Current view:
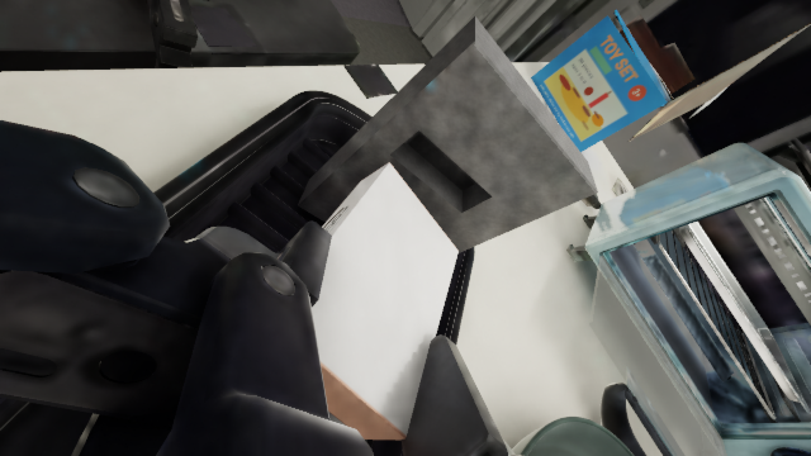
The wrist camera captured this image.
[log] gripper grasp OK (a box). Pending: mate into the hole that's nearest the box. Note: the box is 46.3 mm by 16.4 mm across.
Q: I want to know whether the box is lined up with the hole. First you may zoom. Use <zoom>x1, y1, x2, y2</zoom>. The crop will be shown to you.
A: <zoom>170, 0, 620, 450</zoom>
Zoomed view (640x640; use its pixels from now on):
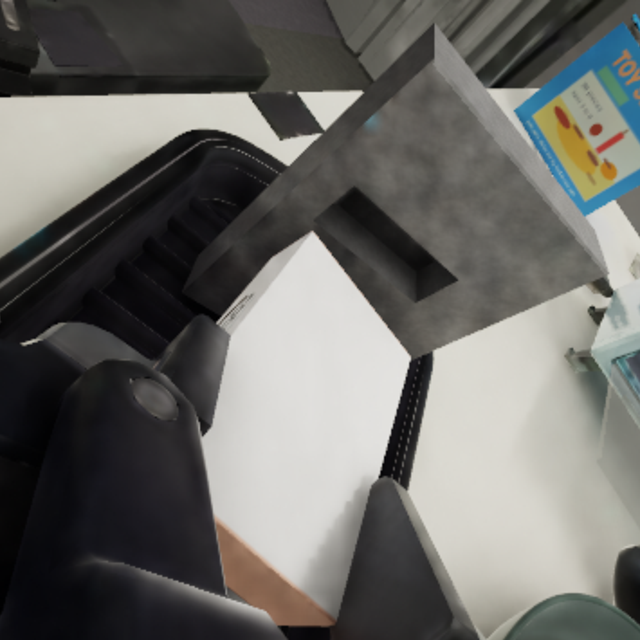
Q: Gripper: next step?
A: Swing the box's tail end 10 deg right and 13 deg farther from the camera, pivoting on its leading end. Twist it 5 deg counterclockwise, as seen from its tail end. Move the box 11 mm right and 1 mm closer to the camera. Then guide it straight in.
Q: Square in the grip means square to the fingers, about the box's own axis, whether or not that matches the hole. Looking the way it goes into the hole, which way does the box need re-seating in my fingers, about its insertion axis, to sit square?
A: Counterclockwise
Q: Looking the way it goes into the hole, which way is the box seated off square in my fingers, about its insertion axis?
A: Clockwise
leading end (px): [342, 308]
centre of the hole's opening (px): [388, 251]
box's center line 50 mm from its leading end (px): [272, 446]
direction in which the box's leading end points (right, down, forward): [0.30, -0.58, 0.76]
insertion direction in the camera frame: [0.13, -0.78, 0.62]
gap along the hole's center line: 25 mm
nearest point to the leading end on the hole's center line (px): [383, 311]
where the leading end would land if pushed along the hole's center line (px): [352, 249]
